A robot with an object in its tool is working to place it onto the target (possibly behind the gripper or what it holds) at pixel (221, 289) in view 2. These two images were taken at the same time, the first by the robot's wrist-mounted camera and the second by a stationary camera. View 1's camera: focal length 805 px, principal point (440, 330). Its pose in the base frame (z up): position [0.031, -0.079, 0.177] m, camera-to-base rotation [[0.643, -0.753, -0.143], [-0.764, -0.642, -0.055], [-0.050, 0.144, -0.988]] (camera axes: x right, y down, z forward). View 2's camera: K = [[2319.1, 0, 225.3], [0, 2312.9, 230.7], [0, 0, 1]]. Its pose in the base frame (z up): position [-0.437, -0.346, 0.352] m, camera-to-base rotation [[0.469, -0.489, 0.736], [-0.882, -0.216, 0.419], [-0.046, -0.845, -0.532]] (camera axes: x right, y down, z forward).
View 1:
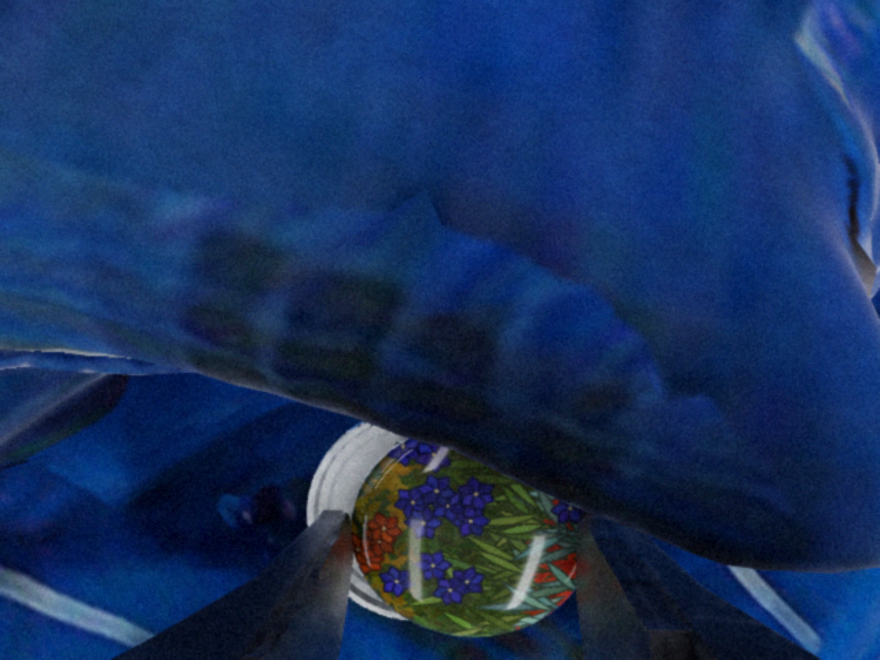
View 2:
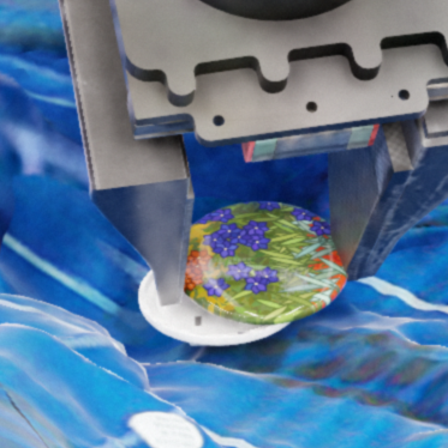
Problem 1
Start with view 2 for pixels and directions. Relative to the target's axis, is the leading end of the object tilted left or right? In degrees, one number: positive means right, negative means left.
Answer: -2
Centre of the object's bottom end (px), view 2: (261, 265)
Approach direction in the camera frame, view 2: [0.05, 0.85, 0.53]
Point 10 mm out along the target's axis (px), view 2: (219, 255)
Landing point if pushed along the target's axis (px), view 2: (262, 282)
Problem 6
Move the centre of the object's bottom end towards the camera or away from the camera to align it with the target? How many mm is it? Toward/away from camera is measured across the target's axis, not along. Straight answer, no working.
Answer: Towards, 1.9 mm
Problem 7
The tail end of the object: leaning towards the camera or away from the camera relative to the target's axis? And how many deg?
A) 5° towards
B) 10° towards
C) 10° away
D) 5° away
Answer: B
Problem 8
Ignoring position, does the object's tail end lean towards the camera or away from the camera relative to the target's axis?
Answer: Towards
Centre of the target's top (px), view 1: (416, 518)
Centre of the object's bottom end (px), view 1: (471, 530)
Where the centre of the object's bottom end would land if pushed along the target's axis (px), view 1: (472, 519)
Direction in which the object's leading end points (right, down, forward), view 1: [0.04, -0.32, 0.95]
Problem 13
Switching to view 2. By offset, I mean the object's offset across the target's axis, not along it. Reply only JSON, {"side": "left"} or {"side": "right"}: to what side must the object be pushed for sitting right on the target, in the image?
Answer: {"side": "left"}
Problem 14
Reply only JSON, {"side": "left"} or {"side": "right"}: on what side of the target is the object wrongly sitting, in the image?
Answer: {"side": "right"}
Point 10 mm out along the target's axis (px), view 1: (411, 539)
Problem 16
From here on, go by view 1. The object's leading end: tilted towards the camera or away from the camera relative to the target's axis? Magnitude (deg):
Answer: Towards, 10°
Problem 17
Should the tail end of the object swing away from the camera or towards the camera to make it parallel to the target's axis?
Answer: Towards
